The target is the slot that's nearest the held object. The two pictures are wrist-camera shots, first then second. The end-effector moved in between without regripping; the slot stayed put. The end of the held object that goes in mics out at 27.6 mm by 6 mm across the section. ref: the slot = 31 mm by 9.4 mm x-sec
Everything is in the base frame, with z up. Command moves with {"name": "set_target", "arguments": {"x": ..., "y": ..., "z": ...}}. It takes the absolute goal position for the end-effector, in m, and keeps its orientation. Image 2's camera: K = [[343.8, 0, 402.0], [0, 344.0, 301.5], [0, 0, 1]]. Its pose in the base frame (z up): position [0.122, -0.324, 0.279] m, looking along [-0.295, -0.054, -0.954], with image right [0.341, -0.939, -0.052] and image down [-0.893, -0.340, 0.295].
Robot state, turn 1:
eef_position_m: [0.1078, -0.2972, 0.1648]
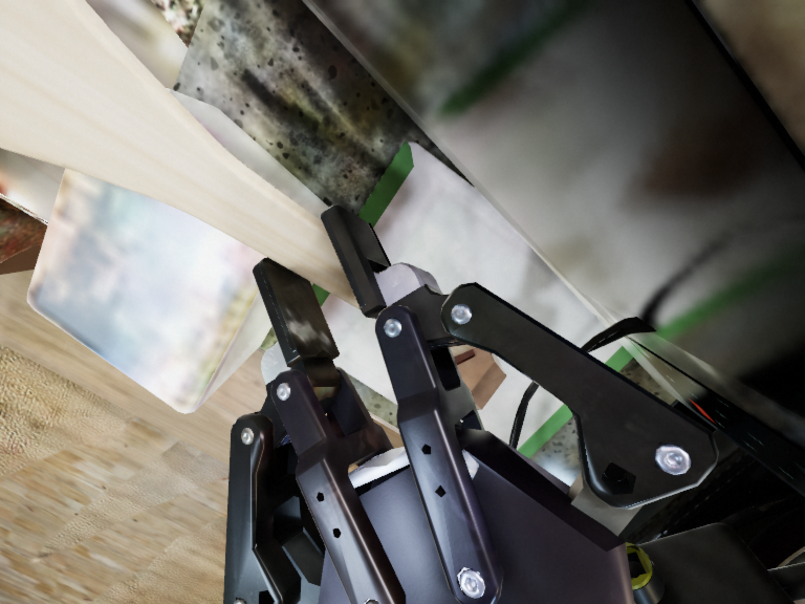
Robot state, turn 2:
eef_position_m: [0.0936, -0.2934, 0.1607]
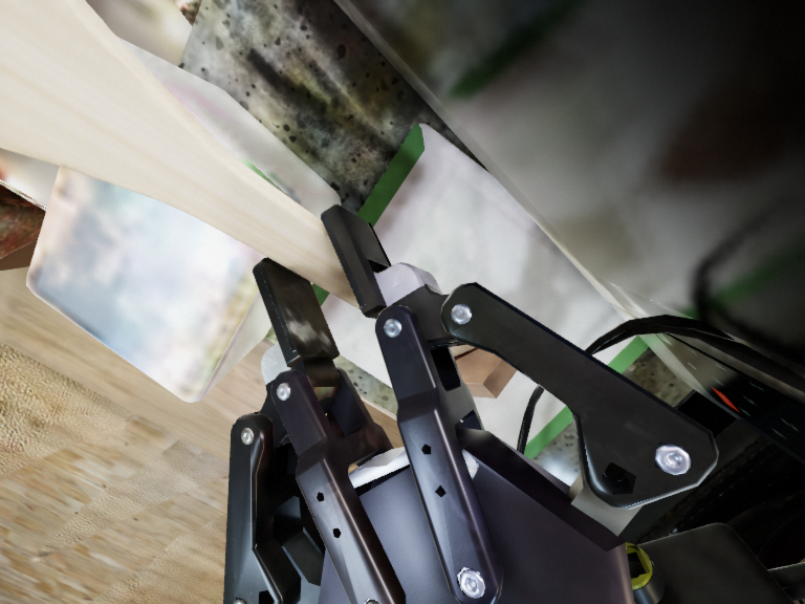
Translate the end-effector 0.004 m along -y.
{"name": "set_target", "arguments": {"x": 0.0936, "y": -0.2974, "z": 0.1607}}

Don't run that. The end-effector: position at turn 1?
[0.1078, -0.2972, 0.1648]
